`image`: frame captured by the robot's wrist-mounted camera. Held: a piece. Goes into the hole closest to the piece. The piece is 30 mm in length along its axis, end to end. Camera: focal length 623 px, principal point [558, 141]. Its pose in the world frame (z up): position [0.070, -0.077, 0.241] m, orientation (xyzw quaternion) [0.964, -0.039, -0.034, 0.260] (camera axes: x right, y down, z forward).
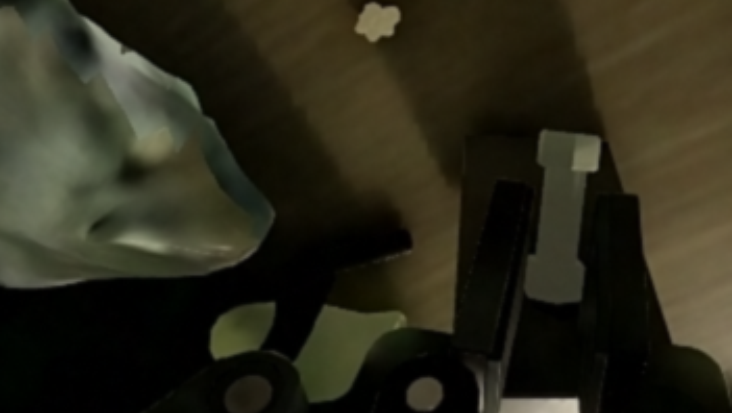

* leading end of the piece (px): [551, 295]
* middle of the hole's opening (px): [559, 295]
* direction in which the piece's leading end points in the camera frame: [-0.11, 0.99, 0.01]
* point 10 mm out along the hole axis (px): [566, 255]
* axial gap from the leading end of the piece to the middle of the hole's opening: 0.3 cm
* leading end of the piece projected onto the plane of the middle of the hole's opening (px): [549, 308]
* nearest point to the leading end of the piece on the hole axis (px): [561, 283]
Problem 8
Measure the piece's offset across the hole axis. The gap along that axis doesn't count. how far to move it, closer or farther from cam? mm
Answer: farther, 4 mm
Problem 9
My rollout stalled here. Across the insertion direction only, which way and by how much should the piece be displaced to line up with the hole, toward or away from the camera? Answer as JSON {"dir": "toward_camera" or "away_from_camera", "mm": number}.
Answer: {"dir": "away_from_camera", "mm": 4}
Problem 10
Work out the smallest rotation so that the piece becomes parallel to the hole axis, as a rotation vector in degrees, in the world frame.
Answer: [29, -6, -1]
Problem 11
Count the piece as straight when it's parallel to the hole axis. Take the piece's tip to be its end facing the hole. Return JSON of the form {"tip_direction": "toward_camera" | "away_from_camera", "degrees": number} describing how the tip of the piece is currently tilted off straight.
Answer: {"tip_direction": "toward_camera", "degrees": 30}
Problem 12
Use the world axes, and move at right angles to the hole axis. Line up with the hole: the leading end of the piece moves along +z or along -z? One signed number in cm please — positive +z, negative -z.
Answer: -0.4
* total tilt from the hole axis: 30°
